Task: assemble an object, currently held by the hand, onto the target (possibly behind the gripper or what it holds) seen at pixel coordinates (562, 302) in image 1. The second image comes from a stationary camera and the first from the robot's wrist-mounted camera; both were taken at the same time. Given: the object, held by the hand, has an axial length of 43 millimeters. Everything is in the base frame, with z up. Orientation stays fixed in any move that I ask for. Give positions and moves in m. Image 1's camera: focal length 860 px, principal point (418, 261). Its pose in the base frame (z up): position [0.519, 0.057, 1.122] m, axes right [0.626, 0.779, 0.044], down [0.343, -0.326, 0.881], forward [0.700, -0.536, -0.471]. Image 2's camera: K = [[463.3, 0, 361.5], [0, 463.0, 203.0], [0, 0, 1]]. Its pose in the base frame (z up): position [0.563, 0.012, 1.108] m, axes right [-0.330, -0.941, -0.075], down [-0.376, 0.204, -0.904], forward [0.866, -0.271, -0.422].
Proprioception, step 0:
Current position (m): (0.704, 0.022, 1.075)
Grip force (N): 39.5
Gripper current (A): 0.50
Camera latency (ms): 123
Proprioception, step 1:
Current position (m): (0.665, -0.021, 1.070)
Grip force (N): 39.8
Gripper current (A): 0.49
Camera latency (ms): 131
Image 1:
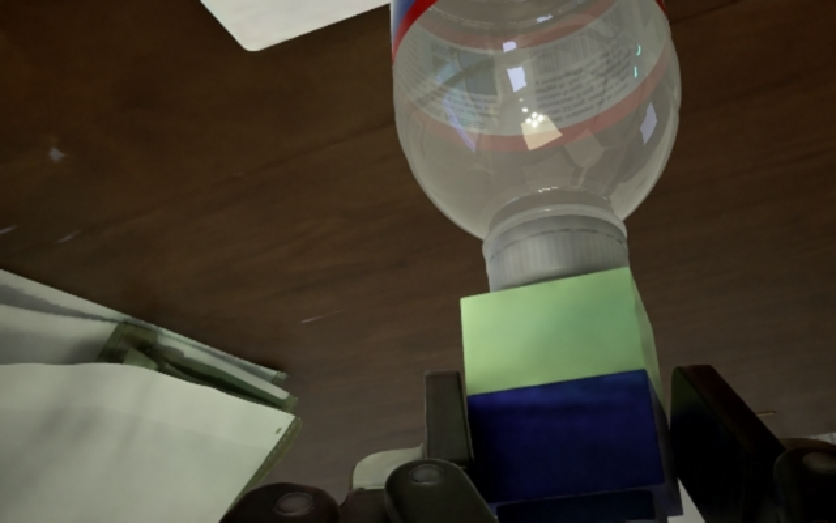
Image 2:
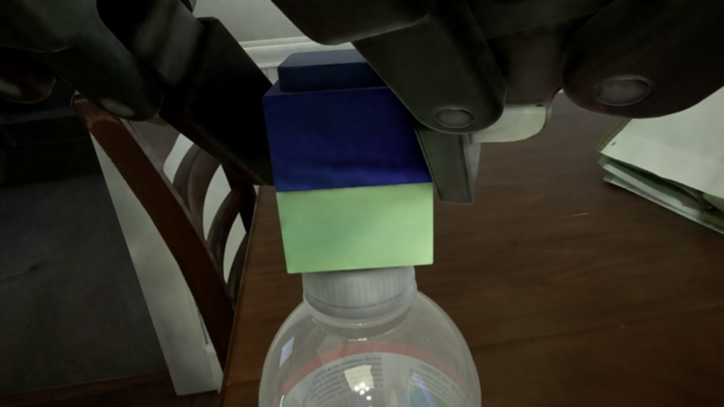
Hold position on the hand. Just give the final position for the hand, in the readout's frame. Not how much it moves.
(0.665, -0.021, 1.070)
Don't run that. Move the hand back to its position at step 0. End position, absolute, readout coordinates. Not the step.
(0.704, 0.022, 1.075)
